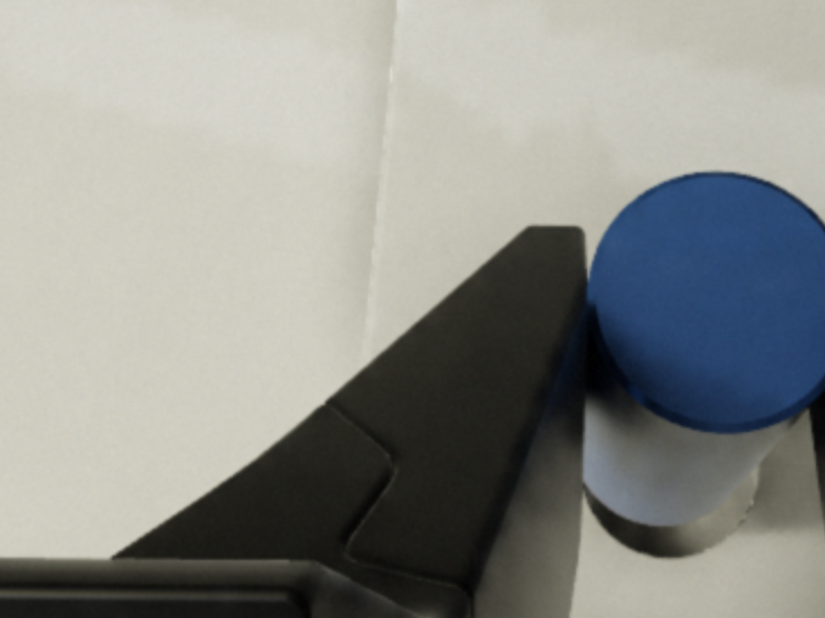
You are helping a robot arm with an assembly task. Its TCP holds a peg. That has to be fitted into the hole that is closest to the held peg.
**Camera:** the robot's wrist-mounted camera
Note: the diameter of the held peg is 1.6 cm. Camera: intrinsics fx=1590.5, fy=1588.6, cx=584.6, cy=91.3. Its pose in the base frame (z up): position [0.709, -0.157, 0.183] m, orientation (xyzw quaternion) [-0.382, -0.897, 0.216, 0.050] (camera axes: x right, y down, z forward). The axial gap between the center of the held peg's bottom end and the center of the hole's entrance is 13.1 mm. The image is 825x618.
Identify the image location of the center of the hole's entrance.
(669, 466)
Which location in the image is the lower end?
(661, 433)
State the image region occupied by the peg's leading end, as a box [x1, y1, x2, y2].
[570, 343, 751, 526]
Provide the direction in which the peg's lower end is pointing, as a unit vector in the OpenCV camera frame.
[-0.03, 0.37, 0.93]
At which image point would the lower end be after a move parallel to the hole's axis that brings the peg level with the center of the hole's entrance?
(665, 465)
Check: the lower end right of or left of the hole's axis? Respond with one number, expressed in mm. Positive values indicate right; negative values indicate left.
-0.4
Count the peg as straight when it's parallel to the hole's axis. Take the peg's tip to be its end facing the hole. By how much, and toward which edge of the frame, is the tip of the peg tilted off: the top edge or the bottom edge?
4° toward the top edge
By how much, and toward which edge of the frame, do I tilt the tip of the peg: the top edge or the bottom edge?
4° toward the bottom edge
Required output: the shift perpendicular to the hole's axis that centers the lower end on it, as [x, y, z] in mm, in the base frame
[-0.2, 0.4, 0.0]
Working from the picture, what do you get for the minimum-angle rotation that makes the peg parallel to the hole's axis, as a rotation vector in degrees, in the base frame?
[7, 2, 0]
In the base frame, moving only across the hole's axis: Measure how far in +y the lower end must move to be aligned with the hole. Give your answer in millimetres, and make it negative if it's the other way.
0.4
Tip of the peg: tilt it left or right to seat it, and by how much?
Right by 6°
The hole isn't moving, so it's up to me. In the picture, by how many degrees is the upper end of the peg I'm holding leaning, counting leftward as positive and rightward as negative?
-6°
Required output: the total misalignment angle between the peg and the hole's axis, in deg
7
